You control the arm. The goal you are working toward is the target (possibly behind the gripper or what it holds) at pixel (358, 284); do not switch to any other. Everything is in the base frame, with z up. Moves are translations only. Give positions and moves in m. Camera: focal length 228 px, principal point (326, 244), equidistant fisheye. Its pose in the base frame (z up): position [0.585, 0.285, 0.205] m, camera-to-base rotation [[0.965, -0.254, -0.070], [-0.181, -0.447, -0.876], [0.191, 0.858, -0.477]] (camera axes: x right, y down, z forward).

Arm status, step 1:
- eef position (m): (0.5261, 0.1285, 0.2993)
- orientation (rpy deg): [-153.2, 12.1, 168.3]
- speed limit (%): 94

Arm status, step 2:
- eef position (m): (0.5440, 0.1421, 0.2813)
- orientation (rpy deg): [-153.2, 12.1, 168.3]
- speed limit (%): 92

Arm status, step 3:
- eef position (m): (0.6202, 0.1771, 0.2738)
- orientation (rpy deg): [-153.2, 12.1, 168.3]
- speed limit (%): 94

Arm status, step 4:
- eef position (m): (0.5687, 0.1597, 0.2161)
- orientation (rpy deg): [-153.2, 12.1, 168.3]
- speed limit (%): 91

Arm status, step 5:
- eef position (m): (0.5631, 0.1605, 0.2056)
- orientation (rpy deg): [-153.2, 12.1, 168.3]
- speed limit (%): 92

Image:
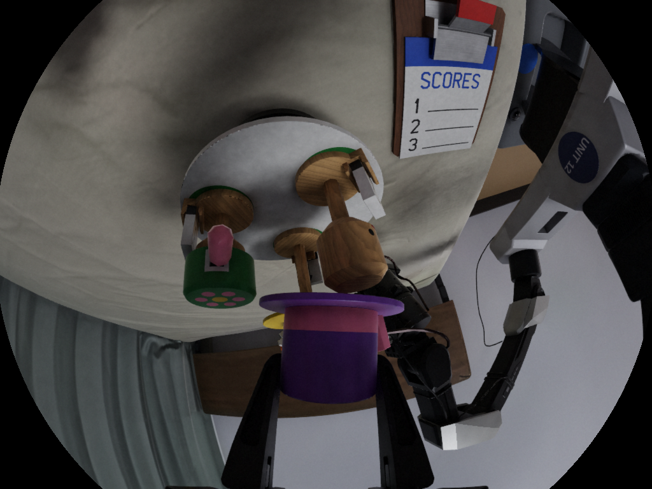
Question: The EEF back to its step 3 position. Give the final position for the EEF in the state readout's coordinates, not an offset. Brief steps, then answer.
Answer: Now at (0.5631, 0.1605, 0.2056)
Move by (0.0571, 0.0166, 0.0682)
x: 0.5631 + 0.0571 = 0.6202
y: 0.1605 + 0.0166 = 0.1771
z: 0.2056 + 0.0682 = 0.2738
Final answer: (0.6202, 0.1771, 0.2738)
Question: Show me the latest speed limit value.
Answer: 92%
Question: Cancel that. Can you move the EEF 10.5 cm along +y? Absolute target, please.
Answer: (0.5631, 0.2655, 0.2056)
